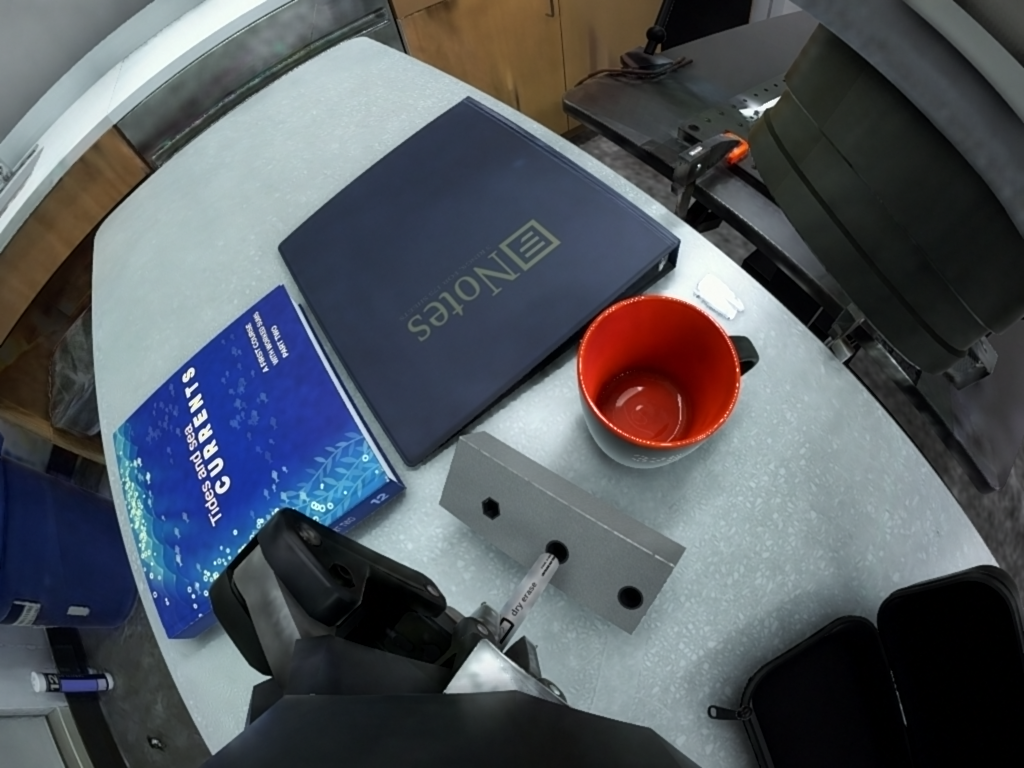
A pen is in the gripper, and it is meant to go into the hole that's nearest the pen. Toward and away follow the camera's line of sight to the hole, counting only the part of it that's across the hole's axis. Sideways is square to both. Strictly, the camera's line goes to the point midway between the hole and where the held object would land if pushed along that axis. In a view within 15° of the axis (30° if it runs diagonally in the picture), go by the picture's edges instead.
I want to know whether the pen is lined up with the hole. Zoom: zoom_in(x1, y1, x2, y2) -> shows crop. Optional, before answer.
zoom_in(470, 490, 590, 610)
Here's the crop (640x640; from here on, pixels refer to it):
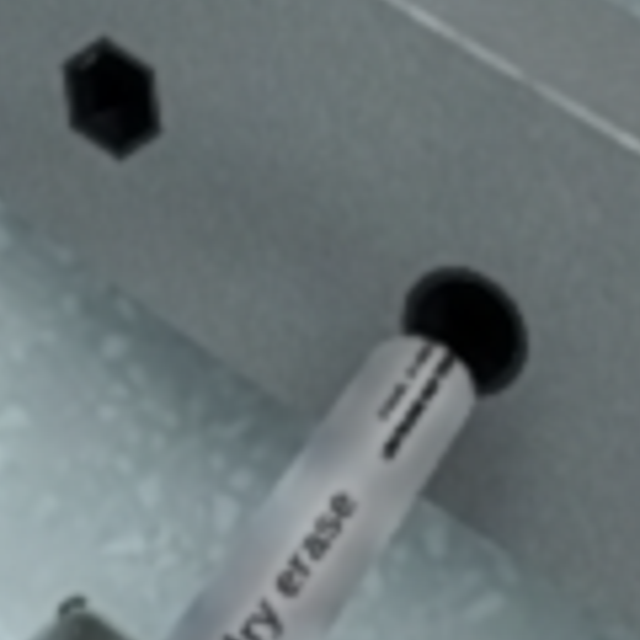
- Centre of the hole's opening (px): x=464, y=332
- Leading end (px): x=423, y=379
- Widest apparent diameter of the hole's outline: 114 px
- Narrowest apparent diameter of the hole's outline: 93 px
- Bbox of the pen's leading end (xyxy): [370, 332, 476, 425]
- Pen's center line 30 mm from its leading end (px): x=282, y=586
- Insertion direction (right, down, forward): [0.55, -0.05, 0.84]
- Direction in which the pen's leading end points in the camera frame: [0.43, -0.25, 0.87]
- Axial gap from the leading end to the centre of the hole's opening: 14.8 mm
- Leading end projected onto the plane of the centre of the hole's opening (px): x=499, y=321
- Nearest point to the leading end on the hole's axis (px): x=385, y=390

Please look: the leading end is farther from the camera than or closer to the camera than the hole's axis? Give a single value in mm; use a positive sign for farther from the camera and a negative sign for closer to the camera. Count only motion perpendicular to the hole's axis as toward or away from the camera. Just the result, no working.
-4.1

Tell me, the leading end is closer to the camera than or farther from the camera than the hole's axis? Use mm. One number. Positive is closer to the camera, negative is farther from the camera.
+4.1

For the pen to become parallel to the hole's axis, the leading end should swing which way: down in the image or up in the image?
Down
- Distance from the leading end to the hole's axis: 4.2 mm
